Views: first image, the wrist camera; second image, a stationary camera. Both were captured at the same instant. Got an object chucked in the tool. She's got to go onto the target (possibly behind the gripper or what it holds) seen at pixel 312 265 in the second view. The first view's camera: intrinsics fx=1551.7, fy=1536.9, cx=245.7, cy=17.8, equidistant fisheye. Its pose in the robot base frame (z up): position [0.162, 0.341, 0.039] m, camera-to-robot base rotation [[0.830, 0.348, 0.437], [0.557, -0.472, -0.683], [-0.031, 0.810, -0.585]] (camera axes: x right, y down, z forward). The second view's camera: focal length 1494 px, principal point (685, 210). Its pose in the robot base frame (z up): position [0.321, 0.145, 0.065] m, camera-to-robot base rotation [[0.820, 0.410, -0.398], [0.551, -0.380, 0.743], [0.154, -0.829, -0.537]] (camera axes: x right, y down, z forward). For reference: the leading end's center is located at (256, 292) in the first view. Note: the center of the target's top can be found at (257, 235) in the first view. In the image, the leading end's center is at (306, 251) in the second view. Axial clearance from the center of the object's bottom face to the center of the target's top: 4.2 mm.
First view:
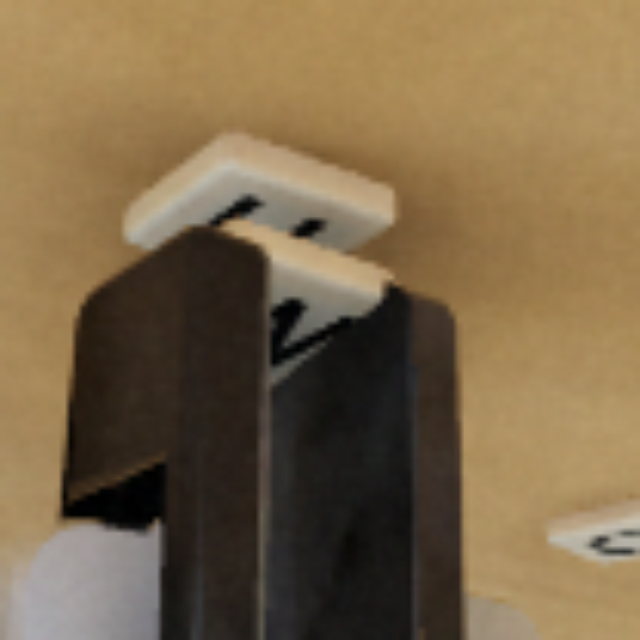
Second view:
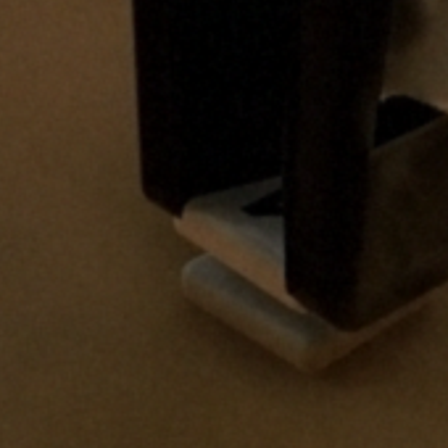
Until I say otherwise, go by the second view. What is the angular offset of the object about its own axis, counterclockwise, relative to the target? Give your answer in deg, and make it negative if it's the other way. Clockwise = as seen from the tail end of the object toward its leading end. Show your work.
Across its leading end, its midline runs from (242, 210) to (373, 295)
Matched to the target, that would run from (239, 211) to (376, 294)
So it's rolled about 2° clockwise
Final answer: -2
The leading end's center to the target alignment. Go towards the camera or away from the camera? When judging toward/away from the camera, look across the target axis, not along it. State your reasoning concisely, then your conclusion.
The second view: leading end at (306, 251), target at (312, 265)
The first view: leading end at (256, 292), target at (257, 235)
Let g be the gap along the axis, d the offset away from the second view's camera, and s the offset to the right in the second view
s ≈ -0.7 mm
In the second view it looks 1.3 mm out along the axis: 0.81 g + 0.59 d = 1.3
In the first view it looks 5.4 mm out along the axis: 0.89 g - 0.46 d - 0.09 s = 5.4
Solving: g = 4.2 mm, d = -3.5 mm
Final answer: away
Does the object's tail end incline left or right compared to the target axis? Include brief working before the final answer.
Leading end at (306, 251)
10 mm back along its center line: (324, 161)
If it were straight, that would be at (308, 166)
The difference has a component of 16.3 px right
At about 10.77 px/mm, that's 16.3 / 10.77 = 1.5 mm
Its tail end leans asin(1.5 / 10) = 9° that way, so its leading end points left
Final answer: right
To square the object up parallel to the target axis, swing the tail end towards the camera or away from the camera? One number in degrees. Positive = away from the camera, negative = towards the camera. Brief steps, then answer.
If it were straight, the object would be seen about 55° from end-on
It's seen about 62° from end-on
Its tail end leans 62 - 55 = 7° away from the camera, so its leading end points towards the camera
Final answer: -7
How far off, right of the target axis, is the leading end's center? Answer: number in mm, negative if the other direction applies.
-0.7
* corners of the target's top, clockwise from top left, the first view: (116, 243), (228, 162), (403, 225), (283, 297)
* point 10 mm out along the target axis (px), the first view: (254, 333)
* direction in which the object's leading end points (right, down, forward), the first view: [-0.09, -0.71, 0.70]
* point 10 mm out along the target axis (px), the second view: (314, 183)
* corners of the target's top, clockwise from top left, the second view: (175, 263), (314, 193), (444, 266), (311, 347)
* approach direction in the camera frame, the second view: [-0.15, 0.83, 0.54]
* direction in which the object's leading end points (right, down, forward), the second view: [-0.27, 0.88, 0.39]
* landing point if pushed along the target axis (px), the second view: (305, 285)
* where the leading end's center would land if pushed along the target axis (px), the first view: (257, 253)
